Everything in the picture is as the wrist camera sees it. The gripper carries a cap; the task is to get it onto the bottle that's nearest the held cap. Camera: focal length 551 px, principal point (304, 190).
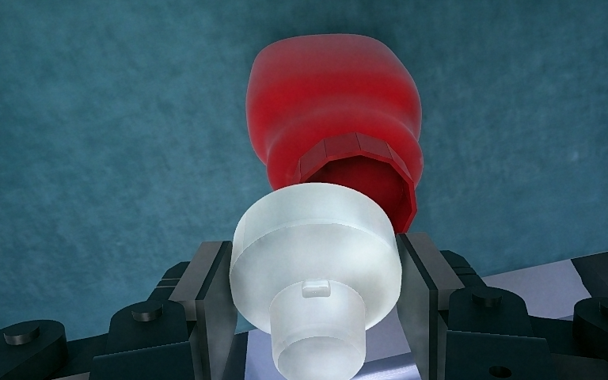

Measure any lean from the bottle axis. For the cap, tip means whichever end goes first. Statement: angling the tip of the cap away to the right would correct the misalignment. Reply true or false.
false
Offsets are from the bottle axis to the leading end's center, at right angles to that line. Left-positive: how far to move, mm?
-12.3 mm
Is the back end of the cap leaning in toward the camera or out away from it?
away
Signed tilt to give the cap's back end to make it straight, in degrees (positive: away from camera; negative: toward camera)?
-9.5°
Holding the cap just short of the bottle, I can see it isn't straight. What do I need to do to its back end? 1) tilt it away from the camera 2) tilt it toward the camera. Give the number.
2
